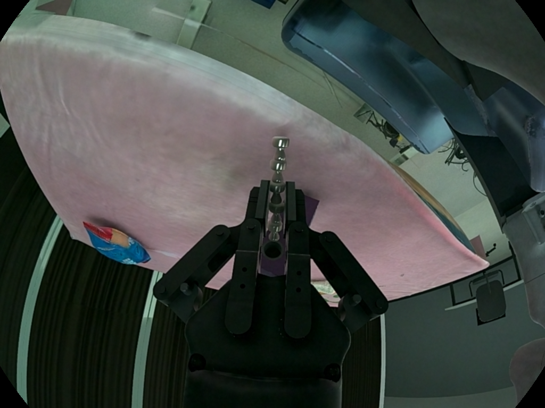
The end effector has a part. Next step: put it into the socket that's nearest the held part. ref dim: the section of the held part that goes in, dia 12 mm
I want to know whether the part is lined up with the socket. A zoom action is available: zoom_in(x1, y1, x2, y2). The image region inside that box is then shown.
zoom_in(200, 170, 320, 290)
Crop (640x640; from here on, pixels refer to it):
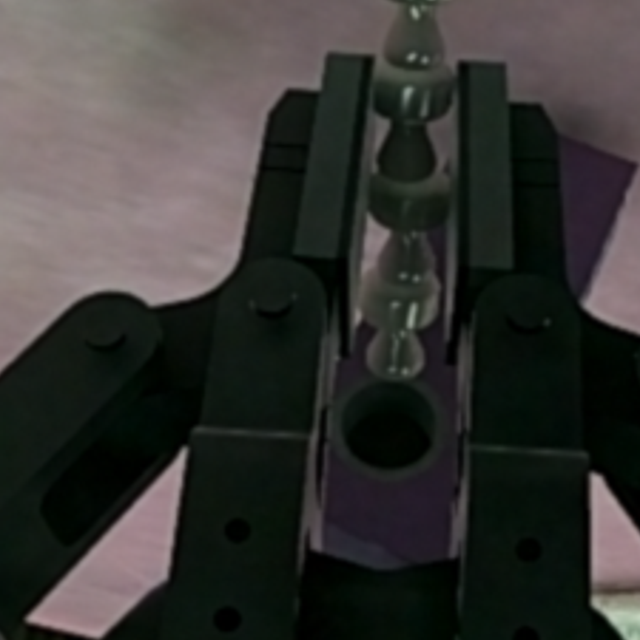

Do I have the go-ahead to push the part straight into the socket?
Not yet. Swing the part's back end 31 degrees towards the camera, pivoting on its leading end. Move the part 4.9 mm away from the camera. Then slide it straight in.

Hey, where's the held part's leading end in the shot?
(394, 368)

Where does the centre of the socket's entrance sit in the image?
(388, 424)

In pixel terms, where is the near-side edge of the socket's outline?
(386, 469)

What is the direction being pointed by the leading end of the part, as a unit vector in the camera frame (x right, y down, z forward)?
[-0.04, 0.91, 0.42]

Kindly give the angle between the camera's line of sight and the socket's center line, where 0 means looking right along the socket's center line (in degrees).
22 degrees

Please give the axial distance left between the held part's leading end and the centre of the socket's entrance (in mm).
35.2 mm

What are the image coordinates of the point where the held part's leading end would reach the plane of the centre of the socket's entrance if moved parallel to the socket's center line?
(391, 449)
